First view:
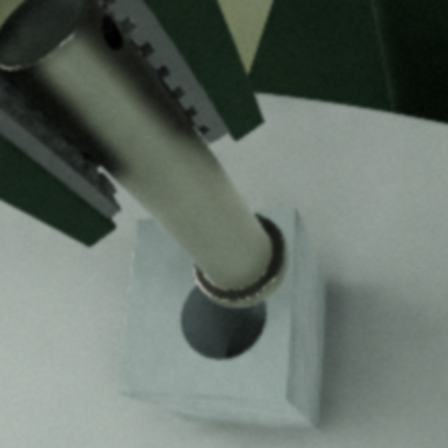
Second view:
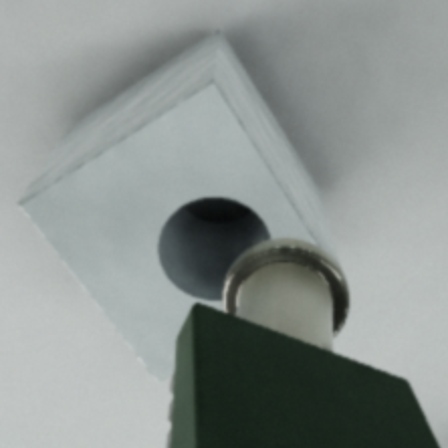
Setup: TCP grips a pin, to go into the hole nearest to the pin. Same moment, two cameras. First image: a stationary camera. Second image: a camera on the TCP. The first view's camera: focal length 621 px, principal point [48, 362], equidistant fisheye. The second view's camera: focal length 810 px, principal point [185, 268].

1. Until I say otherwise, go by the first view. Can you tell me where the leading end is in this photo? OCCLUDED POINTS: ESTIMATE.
[243, 263]
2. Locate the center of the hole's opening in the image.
[222, 315]
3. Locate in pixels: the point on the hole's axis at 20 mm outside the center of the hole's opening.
[194, 287]
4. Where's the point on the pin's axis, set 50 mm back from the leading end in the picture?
[104, 95]
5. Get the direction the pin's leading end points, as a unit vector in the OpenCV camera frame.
[0.58, 0.29, 0.76]
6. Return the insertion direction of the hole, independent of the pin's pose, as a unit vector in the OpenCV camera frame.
[0.54, 0.23, 0.81]
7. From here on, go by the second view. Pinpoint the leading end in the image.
[285, 293]
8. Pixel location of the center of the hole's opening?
[215, 250]
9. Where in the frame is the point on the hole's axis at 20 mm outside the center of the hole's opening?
[211, 301]
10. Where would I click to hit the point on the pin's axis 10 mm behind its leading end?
[283, 326]
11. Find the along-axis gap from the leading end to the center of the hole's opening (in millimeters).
31.1 mm
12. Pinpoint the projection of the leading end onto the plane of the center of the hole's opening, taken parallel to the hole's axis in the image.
[276, 213]
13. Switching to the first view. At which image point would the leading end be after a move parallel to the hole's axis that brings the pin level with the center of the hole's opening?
[278, 313]
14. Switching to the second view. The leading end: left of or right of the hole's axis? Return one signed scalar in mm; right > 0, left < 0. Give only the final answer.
11.6
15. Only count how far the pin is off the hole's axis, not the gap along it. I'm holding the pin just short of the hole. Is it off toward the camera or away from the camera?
It's off toward the camera.
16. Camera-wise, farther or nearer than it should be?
Nearer
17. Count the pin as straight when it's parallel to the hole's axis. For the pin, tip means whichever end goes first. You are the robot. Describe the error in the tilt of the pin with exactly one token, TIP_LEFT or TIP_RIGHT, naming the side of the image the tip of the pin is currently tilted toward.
TIP_RIGHT
